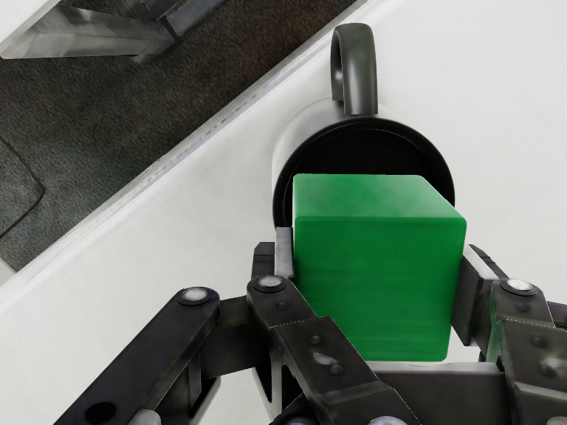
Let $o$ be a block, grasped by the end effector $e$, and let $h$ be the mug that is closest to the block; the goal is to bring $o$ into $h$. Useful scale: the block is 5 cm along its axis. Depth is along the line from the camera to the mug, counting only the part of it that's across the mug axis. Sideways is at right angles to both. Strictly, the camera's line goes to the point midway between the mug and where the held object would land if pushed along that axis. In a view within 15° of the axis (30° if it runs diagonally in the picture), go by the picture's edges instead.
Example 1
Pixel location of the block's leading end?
x=354, y=233

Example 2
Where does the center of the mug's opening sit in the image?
x=364, y=211

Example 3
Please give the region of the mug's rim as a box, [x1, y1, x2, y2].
[282, 129, 447, 285]

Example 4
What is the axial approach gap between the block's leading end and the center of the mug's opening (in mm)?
34.6 mm

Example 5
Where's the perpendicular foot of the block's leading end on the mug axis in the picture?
x=378, y=240

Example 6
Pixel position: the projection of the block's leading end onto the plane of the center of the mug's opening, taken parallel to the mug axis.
x=343, y=205

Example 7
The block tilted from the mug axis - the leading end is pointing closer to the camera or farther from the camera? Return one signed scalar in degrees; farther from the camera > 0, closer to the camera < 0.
0

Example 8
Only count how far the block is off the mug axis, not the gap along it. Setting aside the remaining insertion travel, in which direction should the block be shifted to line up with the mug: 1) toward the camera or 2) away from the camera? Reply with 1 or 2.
2

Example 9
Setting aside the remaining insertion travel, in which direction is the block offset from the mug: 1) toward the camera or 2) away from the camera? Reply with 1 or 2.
1

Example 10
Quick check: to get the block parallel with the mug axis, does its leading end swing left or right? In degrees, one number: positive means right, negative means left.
-1
